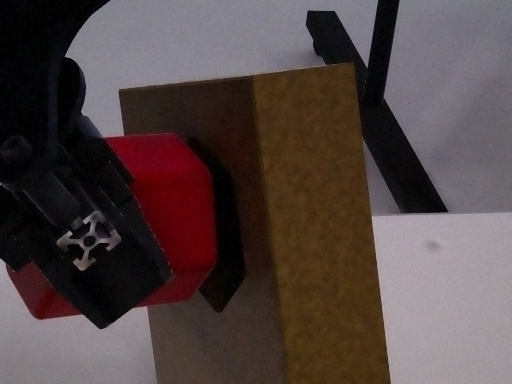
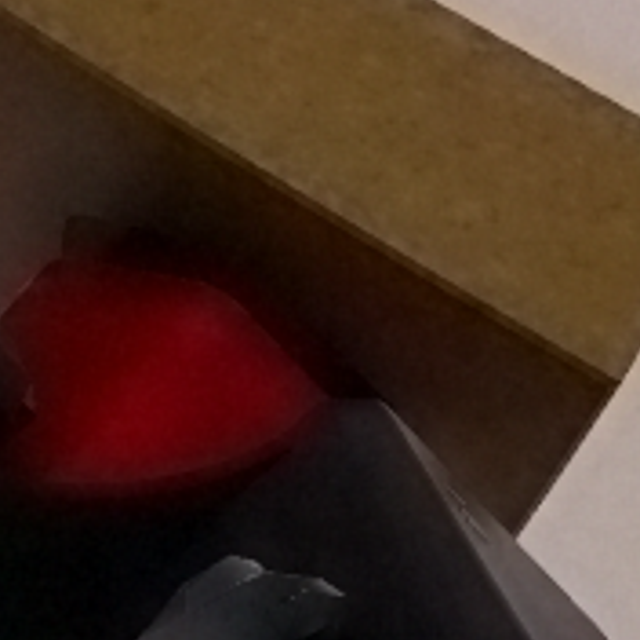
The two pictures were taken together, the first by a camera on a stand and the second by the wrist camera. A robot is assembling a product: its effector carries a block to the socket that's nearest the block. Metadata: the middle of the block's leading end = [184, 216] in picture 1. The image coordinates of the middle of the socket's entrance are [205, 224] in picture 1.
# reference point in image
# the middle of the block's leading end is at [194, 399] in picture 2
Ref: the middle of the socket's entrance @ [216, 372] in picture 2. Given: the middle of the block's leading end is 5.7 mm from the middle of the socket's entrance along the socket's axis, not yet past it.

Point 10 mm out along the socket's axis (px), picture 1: [169, 230]
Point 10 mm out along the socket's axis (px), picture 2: [162, 439]
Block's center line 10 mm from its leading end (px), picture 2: [141, 467]
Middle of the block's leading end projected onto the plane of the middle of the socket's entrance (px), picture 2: [224, 361]
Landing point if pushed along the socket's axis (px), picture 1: [204, 212]
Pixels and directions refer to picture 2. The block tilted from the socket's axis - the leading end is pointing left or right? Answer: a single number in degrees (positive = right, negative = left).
-1
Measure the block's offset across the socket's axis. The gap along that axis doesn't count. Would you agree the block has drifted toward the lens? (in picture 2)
Yes
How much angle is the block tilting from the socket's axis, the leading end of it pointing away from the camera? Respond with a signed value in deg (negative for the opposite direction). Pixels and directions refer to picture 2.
5
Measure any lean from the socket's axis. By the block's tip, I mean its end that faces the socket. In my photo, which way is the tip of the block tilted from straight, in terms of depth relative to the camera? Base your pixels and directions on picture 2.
Away from the camera
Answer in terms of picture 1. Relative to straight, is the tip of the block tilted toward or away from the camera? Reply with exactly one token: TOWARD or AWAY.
AWAY
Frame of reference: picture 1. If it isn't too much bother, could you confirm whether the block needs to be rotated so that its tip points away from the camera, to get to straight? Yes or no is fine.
No
